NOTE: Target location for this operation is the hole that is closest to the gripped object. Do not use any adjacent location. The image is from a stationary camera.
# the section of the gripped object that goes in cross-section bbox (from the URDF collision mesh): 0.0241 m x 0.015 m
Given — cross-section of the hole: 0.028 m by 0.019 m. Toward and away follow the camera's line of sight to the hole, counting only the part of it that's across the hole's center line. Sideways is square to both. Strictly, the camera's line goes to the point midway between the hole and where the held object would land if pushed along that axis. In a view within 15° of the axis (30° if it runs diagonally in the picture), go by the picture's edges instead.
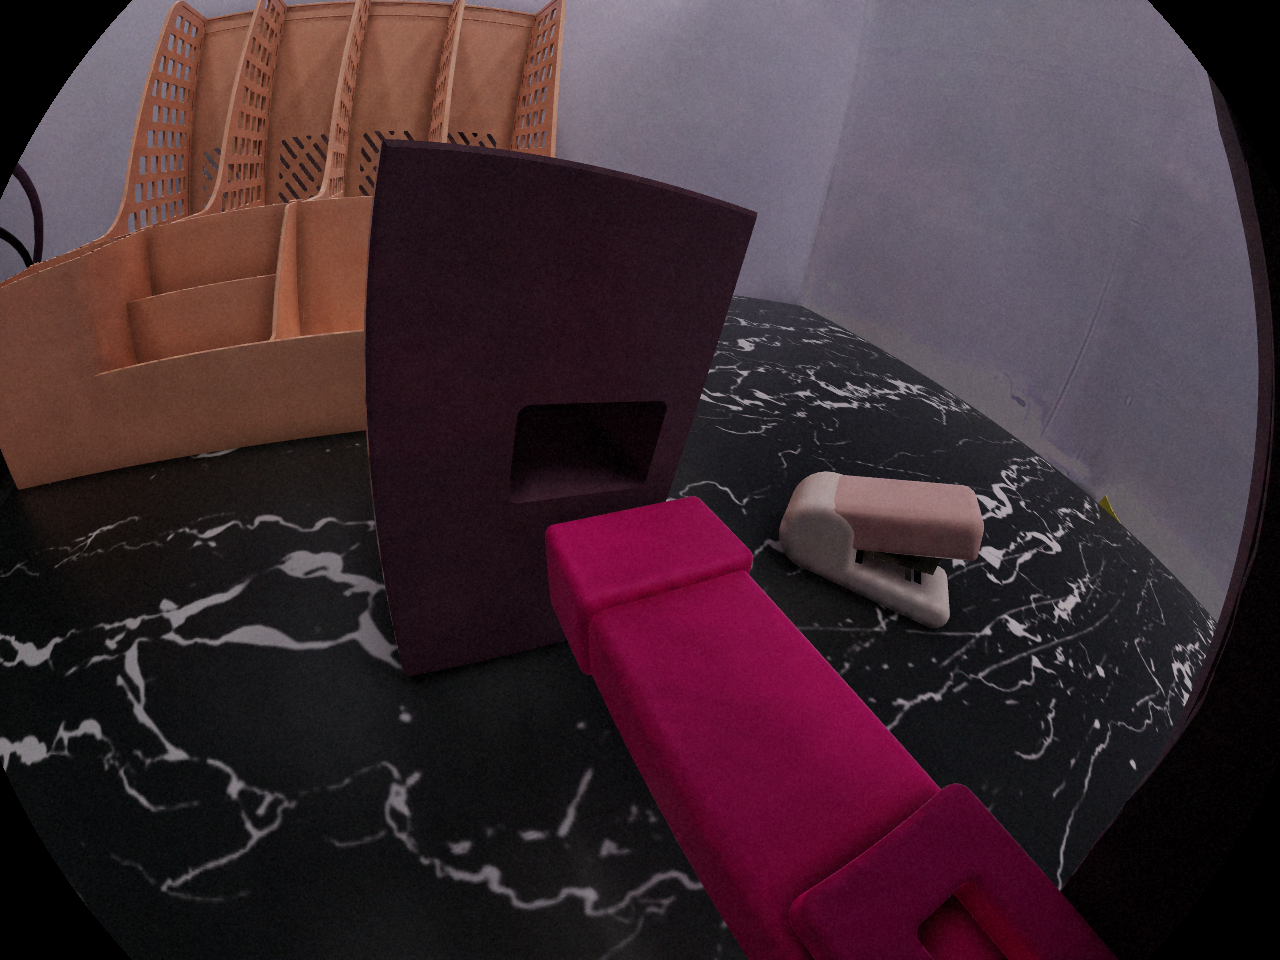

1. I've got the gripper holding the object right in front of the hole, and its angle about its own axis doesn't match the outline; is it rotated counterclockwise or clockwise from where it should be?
It's rotated 9° counterclockwise from where it should be.
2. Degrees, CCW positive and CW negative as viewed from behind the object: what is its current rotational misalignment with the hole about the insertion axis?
9°
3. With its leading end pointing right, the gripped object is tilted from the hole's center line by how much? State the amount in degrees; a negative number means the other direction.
1
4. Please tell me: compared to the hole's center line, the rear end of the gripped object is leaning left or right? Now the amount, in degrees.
left, 1 deg
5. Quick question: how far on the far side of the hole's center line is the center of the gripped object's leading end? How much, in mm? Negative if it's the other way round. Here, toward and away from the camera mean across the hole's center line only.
2.2
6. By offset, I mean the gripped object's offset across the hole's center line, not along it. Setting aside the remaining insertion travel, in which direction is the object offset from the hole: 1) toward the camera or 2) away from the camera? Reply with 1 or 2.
2
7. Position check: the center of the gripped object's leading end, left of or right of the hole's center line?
left
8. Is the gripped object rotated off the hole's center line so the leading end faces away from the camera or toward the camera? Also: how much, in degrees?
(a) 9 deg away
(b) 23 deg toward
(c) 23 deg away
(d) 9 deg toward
a
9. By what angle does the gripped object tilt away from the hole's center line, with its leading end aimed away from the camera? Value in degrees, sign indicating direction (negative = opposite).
9
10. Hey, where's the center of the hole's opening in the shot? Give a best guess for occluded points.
(589, 451)
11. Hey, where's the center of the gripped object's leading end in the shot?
(622, 547)
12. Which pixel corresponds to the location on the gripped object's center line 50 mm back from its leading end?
(830, 850)
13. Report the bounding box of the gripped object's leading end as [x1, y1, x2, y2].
[541, 490, 697, 601]
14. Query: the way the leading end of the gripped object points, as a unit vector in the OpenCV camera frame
[-0.41, -0.49, 0.77]
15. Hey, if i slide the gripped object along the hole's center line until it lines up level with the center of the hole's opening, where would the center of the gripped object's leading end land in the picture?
(572, 475)
